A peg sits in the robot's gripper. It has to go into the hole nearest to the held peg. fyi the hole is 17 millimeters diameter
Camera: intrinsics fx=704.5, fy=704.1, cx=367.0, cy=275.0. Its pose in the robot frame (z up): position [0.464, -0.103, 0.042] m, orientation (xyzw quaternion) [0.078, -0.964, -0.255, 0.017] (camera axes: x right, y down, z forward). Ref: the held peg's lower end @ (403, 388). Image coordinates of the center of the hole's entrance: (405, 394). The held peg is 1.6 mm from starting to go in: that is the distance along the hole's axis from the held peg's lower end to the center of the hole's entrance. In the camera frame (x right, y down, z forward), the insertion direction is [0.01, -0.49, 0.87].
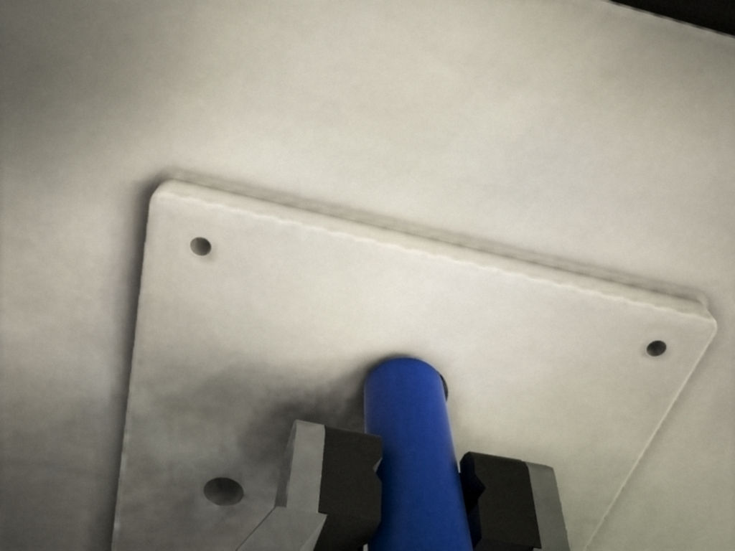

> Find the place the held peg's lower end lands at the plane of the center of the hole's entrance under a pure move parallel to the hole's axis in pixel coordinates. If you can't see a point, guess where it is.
(403, 383)

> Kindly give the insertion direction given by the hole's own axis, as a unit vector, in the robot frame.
[0.00, 0.00, -1.00]

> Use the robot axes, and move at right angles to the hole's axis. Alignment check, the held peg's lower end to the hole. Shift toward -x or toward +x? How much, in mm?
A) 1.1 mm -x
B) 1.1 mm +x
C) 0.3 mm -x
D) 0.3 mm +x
A

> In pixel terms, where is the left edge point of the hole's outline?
(364, 397)

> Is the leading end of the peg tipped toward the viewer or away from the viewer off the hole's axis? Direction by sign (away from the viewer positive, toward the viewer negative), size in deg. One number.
0

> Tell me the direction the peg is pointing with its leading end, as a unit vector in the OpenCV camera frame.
[-0.02, -0.49, 0.87]

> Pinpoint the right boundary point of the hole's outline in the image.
(447, 392)

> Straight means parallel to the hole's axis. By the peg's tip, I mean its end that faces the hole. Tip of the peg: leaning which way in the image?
Left

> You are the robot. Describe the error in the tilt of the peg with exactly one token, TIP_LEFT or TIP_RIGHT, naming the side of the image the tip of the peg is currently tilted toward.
TIP_LEFT

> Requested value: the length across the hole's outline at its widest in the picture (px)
83 px

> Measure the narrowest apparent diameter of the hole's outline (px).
65 px

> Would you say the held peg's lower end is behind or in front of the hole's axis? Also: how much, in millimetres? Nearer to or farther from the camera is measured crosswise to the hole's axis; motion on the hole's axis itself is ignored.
in front, 3.0 mm

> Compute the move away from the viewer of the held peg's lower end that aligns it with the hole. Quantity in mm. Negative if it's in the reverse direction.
3.0

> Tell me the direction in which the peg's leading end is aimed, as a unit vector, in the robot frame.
[0.03, 0.01, -1.00]

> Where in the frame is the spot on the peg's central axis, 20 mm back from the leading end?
(410, 458)

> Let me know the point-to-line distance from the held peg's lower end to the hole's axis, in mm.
3.0 mm
